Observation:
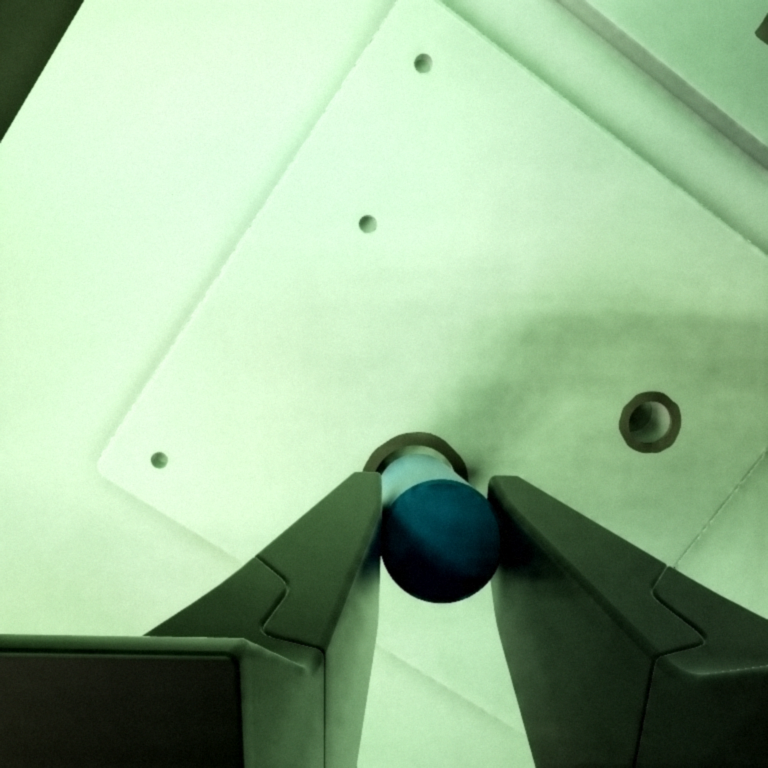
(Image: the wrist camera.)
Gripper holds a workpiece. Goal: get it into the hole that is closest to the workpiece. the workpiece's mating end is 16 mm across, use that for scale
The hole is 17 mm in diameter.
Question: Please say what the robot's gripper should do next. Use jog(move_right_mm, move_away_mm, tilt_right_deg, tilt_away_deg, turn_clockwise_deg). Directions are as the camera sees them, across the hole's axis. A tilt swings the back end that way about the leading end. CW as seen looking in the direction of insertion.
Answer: jog(-0.2, -0.2, -2, 13, 0)
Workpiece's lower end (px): (417, 494)
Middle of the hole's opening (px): (414, 486)
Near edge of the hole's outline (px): (403, 446)
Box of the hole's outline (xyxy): [372, 445, 456, 526]
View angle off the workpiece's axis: 8°
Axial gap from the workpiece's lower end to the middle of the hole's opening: 0.4 cm
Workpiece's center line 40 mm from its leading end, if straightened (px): (443, 588)
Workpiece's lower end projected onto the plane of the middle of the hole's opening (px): (415, 487)
